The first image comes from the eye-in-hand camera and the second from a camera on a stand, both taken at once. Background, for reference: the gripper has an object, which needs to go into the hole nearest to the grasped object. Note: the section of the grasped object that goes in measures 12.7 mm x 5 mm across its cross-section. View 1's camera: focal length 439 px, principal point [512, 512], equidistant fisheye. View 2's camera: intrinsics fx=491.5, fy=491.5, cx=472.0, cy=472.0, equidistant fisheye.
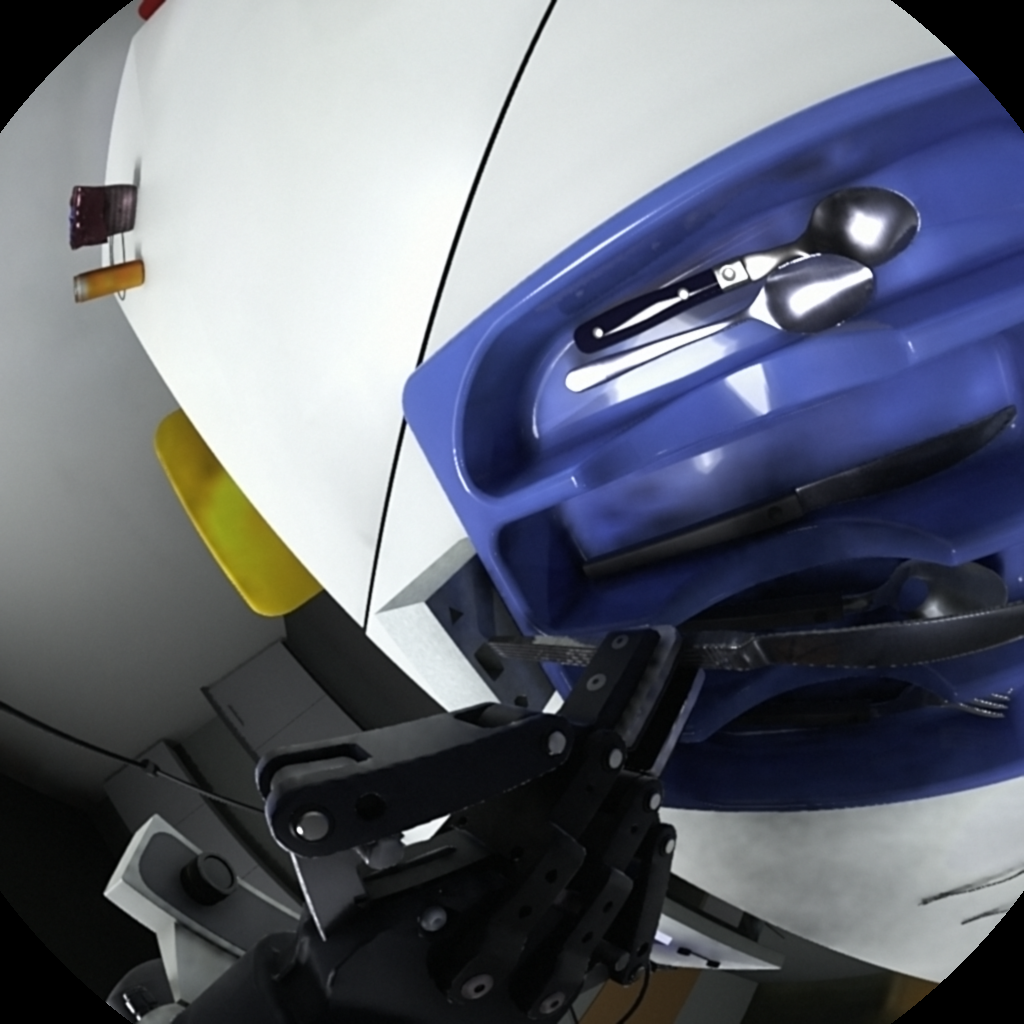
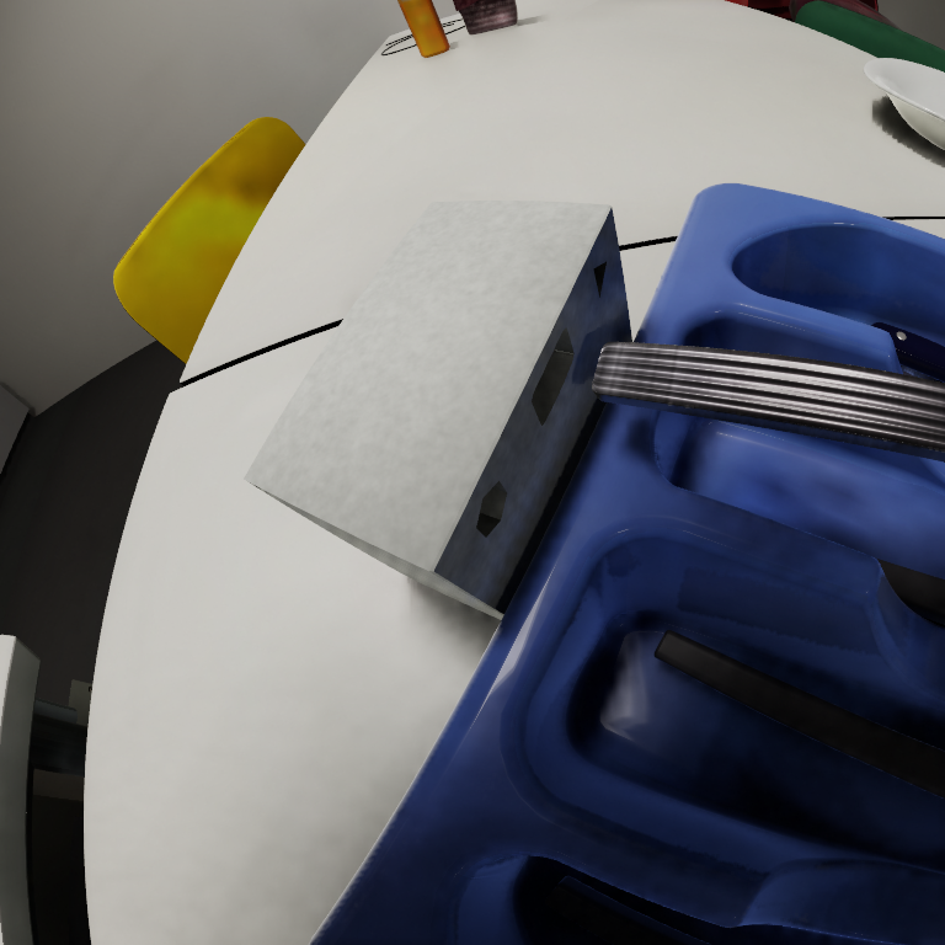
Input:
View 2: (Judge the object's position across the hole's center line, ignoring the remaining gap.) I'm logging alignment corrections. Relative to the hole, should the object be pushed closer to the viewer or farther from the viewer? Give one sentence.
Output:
It should be pushed closer to the viewer.
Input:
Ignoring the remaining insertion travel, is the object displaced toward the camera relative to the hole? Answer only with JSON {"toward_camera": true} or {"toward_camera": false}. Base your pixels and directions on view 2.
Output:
{"toward_camera": false}
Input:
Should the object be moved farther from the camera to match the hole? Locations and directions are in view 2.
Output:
No
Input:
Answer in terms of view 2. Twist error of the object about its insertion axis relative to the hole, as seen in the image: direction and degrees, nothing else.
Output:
counterclockwise 10°
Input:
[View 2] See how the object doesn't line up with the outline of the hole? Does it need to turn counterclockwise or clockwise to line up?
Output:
clockwise
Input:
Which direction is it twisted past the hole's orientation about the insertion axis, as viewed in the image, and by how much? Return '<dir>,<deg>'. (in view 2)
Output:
counterclockwise,10
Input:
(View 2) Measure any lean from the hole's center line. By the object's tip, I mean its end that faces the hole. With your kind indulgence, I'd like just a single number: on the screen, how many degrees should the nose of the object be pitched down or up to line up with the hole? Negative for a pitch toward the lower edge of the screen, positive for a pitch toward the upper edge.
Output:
+6°
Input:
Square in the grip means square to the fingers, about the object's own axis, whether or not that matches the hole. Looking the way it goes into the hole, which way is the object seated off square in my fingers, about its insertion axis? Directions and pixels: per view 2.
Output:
Counterclockwise
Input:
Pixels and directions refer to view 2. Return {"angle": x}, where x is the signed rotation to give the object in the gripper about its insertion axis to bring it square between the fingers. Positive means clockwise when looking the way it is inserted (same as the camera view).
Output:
{"angle": 5}
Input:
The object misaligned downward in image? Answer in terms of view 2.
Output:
No
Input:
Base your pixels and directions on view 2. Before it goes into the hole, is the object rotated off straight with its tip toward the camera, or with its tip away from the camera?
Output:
It's rotated with its tip away from the camera.
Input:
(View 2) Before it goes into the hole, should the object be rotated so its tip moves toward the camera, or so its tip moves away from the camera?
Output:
It should be rotated so its tip moves toward the camera.
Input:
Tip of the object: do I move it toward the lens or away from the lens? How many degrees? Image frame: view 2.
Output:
Toward the lens, 9°
